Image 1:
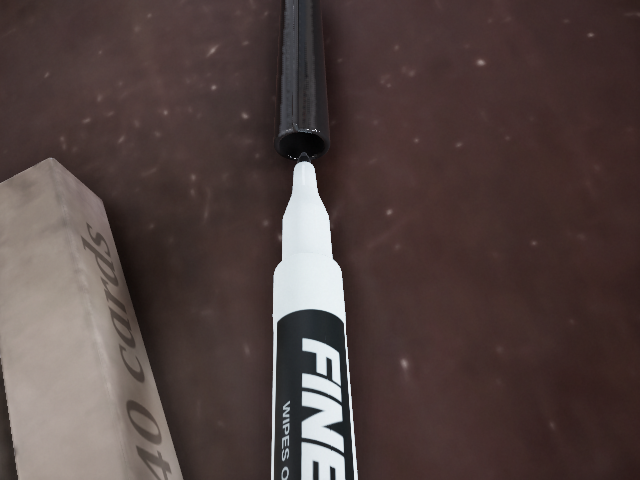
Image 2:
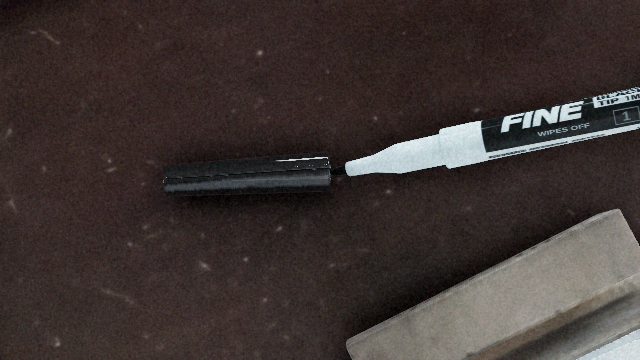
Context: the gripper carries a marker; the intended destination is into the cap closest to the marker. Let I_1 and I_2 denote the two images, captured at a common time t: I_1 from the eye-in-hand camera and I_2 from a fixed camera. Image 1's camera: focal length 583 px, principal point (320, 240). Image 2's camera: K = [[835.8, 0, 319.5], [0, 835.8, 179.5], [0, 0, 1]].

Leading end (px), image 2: (330, 173)
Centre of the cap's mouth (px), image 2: (329, 171)
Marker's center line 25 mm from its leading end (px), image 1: (306, 239)
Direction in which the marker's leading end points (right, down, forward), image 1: [-0.04, -0.70, 0.72]
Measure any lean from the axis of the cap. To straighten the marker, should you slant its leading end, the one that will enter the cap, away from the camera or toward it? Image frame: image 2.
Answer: toward
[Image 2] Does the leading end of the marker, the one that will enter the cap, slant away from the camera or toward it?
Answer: away
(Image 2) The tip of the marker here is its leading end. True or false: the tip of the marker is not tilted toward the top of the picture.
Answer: True
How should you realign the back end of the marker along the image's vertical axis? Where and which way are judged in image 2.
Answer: Tilt it down
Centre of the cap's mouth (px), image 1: (301, 146)
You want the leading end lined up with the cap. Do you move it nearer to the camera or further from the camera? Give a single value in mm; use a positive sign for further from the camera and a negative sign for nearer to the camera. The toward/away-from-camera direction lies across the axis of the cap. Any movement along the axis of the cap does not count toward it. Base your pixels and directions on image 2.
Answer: -2.2
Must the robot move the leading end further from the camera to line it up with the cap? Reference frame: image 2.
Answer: No
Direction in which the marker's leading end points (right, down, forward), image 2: [-0.92, 0.19, 0.33]
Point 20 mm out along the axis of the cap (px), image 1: (302, 237)
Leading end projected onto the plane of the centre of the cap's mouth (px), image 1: (303, 152)
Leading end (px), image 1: (303, 153)
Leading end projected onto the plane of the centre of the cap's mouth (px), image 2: (329, 173)
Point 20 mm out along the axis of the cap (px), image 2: (400, 167)
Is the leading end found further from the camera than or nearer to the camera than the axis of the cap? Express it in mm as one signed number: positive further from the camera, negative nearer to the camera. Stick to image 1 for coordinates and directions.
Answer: 2.2
